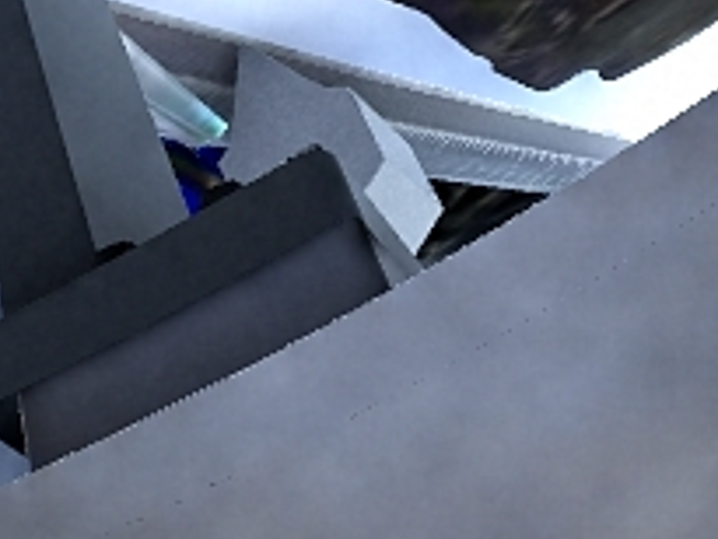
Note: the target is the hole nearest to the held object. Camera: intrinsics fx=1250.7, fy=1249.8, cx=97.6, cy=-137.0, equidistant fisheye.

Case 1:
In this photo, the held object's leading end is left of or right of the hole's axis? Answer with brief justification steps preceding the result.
Leading end at [210, 137], hole at [299, 161]
Gap along the axis ≈ 24.3 mm
Pushed straight in, it lands at [261, 171]
Its miss has a component of 38.1 px left
Scale that way ≈ 4.91 px/mm
Offset = 38.1 / 4.91 = 7.8 mm
=> left

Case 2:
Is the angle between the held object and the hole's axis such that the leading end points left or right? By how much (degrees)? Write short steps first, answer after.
Leading end at [210, 137]
20 mm back along its center line: [165, 107]
If it were straight, that would be at [160, 104]
The difference has a component of 4.6 px right
At about 5.6 px/mm, that's 4.6 / 5.6 = 0.8 mm
Its tail end leans asin(0.8 / 20) = 2° that way, so its leading end points left
=> left, 2 degrees

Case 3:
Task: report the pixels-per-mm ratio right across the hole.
5.0

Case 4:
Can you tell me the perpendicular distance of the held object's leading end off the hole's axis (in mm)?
7.8 mm
